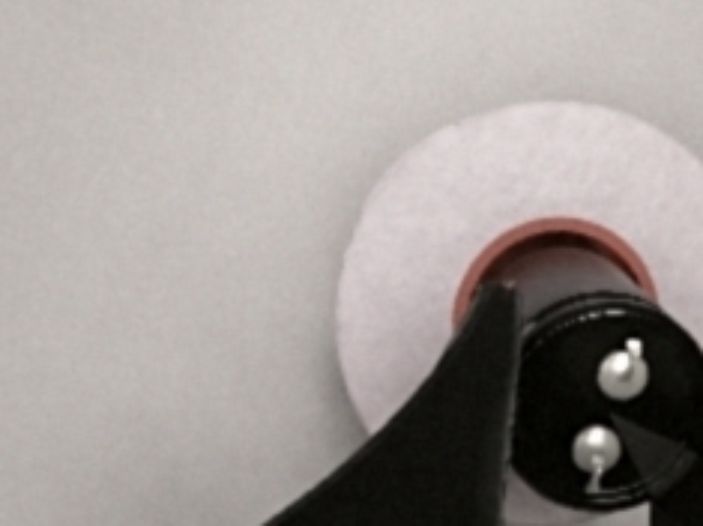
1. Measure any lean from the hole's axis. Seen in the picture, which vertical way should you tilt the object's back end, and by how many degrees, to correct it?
Up, 3.3°

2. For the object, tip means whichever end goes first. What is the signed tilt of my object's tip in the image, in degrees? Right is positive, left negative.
3.7°

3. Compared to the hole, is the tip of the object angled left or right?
Right.
